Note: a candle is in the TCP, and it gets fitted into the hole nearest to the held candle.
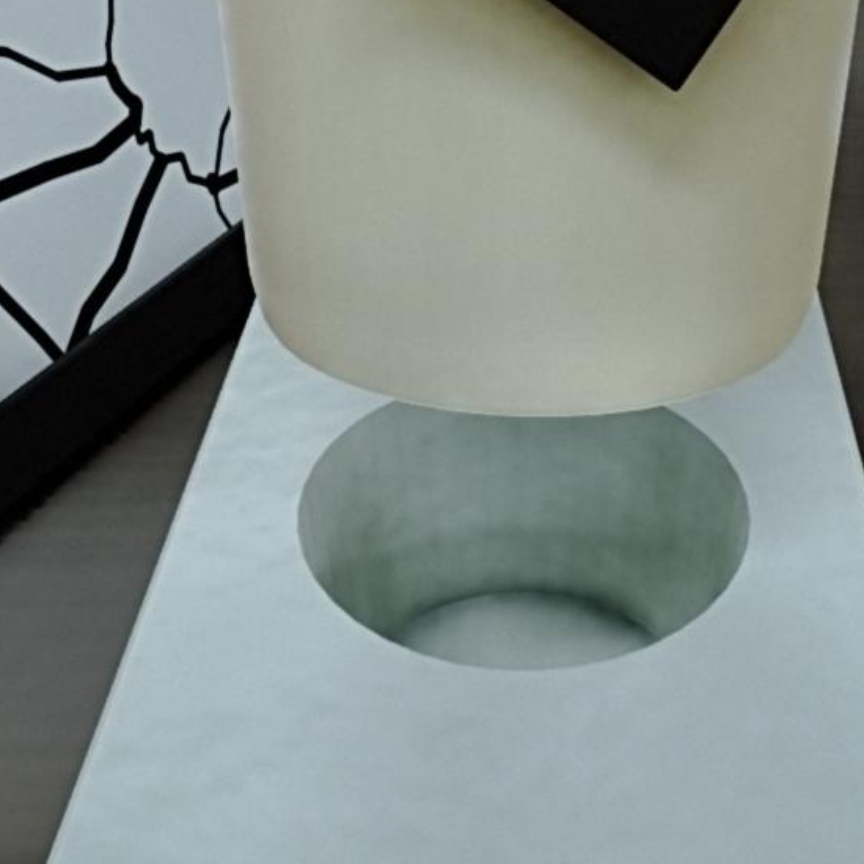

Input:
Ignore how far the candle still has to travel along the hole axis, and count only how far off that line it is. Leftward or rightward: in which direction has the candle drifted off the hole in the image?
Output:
Rightward

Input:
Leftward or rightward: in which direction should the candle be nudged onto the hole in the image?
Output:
Leftward

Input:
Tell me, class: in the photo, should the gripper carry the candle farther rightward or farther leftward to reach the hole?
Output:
It should carry it farther leftward.

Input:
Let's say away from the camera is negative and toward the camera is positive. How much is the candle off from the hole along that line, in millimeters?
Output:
+7.7 mm

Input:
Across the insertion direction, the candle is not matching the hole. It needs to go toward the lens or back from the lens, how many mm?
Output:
Back from the lens, 7.7 mm.

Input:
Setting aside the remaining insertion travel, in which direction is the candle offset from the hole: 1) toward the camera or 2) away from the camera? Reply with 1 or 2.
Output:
1

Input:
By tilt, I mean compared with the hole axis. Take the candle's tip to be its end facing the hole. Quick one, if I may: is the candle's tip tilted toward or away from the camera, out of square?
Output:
Toward

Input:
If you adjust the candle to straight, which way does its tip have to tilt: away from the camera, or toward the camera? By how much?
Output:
Away from the camera, 10 degrees
